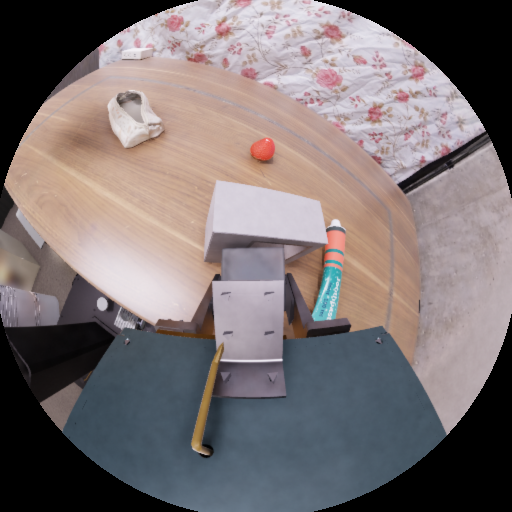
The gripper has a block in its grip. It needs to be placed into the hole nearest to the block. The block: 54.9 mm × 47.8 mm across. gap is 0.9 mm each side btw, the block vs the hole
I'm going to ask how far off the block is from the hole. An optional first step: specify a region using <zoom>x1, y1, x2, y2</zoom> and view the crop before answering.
<zoom>130, 170, 320, 360</zoom>
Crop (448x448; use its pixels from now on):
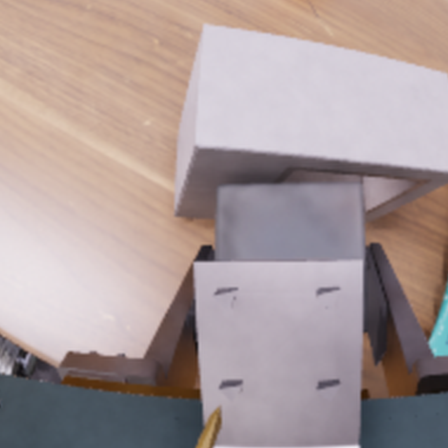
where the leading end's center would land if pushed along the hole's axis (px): (290, 192)
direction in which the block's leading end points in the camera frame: [-0.02, -0.97, 0.26]
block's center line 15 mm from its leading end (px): (290, 233)

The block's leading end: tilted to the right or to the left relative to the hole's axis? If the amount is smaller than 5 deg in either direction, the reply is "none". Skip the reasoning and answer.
none

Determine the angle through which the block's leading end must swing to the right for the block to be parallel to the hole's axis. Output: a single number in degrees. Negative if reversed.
-2

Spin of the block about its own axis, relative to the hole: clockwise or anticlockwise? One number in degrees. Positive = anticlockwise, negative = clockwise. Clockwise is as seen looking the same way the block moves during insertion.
20
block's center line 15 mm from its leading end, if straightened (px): (291, 233)
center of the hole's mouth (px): (336, 194)
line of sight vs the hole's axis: 73 deg

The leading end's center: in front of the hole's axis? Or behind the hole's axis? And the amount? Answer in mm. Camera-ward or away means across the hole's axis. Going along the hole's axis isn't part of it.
Can't tell exactly from this view: probably between 12 mm in front and 3 mm behind. I'd look again from closer, or from another side.
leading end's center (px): (290, 198)
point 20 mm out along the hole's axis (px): (339, 239)
